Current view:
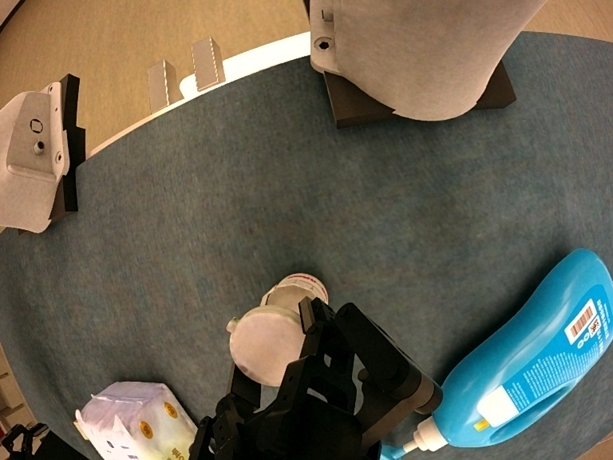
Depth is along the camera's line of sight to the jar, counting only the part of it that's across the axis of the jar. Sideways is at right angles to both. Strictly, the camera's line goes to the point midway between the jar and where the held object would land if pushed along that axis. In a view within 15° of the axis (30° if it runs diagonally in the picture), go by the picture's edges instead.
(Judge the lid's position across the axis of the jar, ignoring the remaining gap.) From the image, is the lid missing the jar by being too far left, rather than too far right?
Yes
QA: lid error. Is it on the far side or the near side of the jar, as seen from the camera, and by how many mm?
Far side, 10.0 mm
